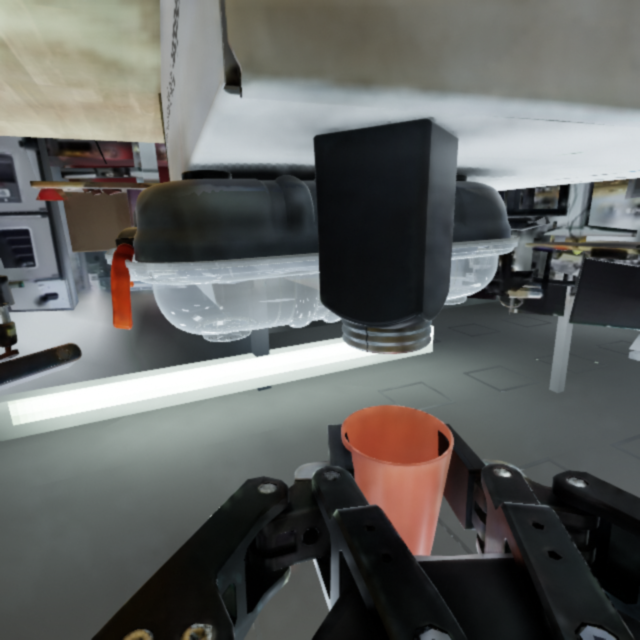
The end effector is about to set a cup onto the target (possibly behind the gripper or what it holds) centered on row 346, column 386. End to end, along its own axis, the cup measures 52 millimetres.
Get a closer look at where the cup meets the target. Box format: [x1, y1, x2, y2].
[240, 220, 560, 540]
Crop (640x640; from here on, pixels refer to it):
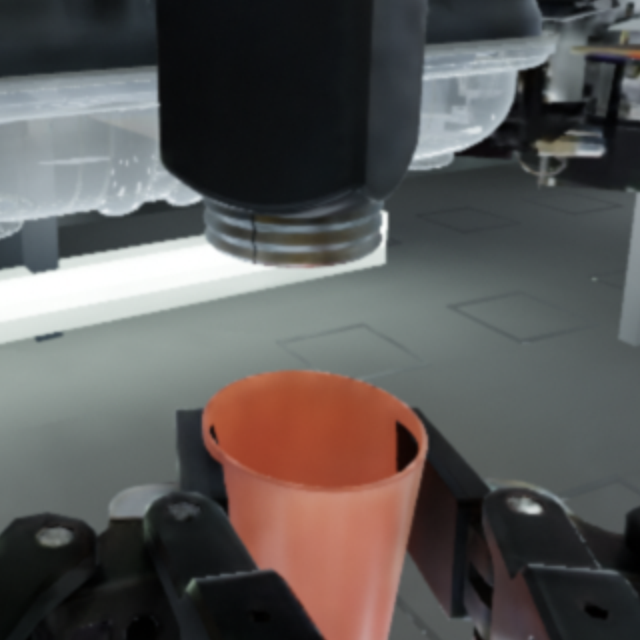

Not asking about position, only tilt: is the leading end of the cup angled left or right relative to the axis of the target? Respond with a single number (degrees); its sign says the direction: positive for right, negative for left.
1

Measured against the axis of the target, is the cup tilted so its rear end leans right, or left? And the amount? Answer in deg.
1° left

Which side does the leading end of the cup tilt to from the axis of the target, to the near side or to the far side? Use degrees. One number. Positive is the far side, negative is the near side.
0

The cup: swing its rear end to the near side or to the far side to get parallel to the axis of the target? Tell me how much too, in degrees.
0°
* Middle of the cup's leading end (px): [312, 419]
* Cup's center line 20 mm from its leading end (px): [308, 514]
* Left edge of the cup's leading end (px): [201, 410]
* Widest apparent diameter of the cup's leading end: 227 px
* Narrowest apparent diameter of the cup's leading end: 116 px
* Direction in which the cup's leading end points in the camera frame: [-0.01, -0.97, -0.25]
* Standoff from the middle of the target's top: 31.2 mm
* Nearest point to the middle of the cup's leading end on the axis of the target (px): [290, 412]
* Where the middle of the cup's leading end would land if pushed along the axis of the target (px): [316, 258]
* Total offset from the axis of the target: 4.5 mm
